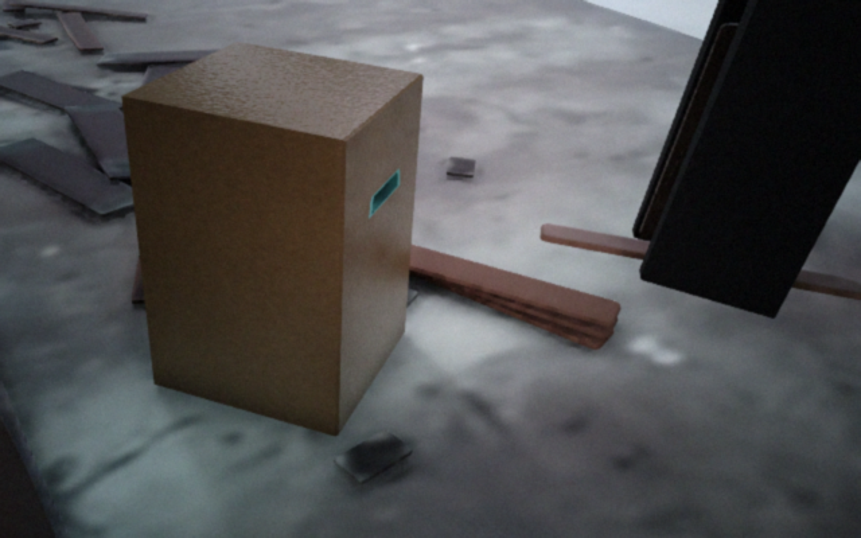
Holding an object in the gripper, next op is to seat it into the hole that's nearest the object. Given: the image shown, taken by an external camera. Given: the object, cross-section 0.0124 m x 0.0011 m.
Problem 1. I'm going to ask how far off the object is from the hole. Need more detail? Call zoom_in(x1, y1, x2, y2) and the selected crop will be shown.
zoom_in(350, 0, 740, 390)
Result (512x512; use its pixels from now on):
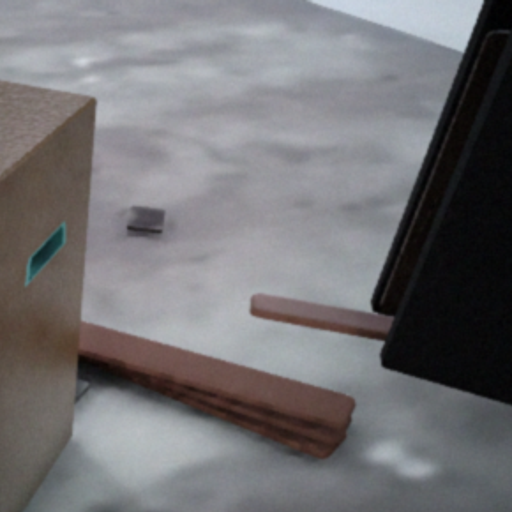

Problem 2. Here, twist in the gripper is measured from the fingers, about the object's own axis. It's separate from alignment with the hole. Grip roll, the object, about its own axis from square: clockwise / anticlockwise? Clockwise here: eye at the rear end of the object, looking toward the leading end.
clockwise

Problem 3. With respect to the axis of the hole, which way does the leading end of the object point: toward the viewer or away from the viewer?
toward

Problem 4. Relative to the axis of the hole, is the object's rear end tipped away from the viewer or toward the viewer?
away

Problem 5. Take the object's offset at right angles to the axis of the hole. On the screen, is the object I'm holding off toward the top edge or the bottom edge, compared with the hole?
bottom

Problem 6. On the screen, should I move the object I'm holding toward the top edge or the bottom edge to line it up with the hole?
top

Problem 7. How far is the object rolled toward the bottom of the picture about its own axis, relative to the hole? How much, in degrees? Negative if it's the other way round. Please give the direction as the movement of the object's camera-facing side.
-13

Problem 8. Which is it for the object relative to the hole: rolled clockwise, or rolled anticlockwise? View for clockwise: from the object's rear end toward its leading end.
clockwise

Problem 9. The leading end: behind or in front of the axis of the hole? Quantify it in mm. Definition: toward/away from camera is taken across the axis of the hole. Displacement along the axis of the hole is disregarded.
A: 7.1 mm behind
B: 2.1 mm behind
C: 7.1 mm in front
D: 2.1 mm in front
A

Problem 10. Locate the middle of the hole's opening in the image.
(46, 251)

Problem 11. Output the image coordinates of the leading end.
(250, 302)

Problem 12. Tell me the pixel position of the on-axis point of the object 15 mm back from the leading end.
(347, 320)

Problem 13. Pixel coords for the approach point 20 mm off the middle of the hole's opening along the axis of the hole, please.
(170, 277)

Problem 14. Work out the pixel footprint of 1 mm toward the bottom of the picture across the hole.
6.5

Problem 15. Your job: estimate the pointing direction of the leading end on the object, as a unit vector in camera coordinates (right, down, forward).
[-0.98, -0.19, 0.08]

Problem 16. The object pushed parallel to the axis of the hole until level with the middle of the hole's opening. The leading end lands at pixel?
(58, 261)

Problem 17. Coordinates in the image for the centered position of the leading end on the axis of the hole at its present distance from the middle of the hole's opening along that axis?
(246, 293)
